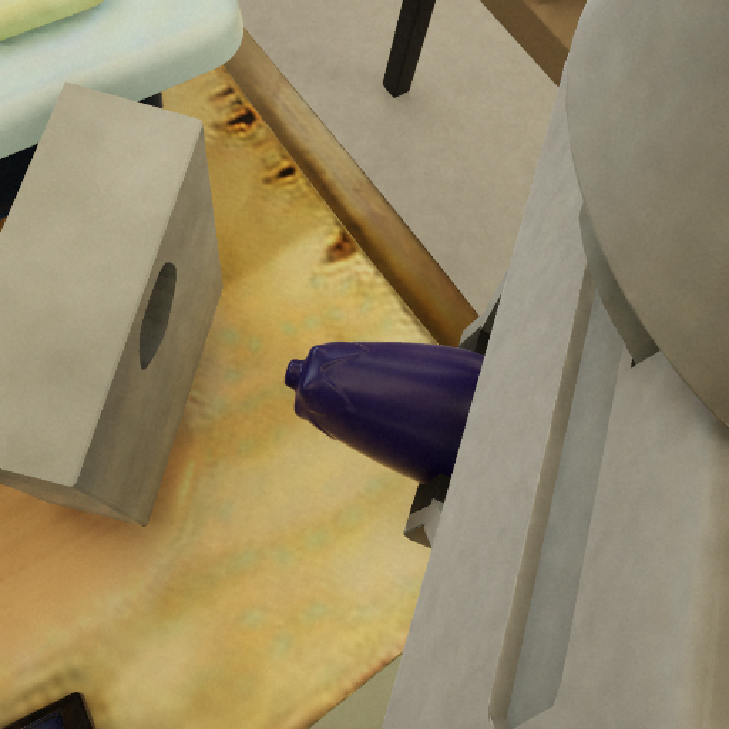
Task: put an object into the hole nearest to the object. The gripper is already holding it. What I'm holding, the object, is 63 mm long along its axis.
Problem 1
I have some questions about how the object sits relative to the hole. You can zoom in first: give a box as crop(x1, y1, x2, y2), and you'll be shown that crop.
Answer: crop(120, 0, 570, 450)
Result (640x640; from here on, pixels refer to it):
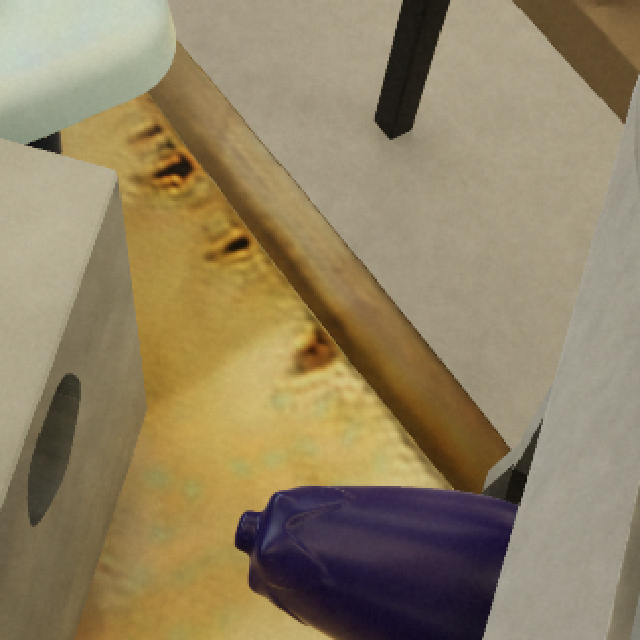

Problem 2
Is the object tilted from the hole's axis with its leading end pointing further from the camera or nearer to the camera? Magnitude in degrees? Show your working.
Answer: If it were straight, the object would be seen about 88° from end-on
It's seen about 90° from end-on
Its tail end leans 90 - 88 = 2° further from the camera, so its leading end points nearer to the camera
Final answer: 2° nearer

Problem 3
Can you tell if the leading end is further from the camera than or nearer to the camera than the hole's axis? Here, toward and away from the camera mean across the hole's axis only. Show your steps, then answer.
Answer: Leading end at (236, 528), hole at (54, 447)
Gap along the axis ≈ 31.4 mm
Pushed straight in, it lands at (59, 481)
Its miss has a component of 13.8 px further from the camera
Scale that way ≈ 1.29 px/mm
Offset = 13.8 / 1.29 = 10.7 mm
Final answer: Further

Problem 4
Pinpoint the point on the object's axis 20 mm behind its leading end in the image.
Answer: (345, 559)

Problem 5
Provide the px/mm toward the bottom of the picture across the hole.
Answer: 6.1

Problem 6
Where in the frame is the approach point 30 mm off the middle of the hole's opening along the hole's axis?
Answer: (233, 495)

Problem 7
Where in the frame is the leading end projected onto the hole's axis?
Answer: (241, 497)

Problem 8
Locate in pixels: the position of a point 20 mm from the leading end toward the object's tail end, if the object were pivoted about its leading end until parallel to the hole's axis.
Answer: (346, 557)
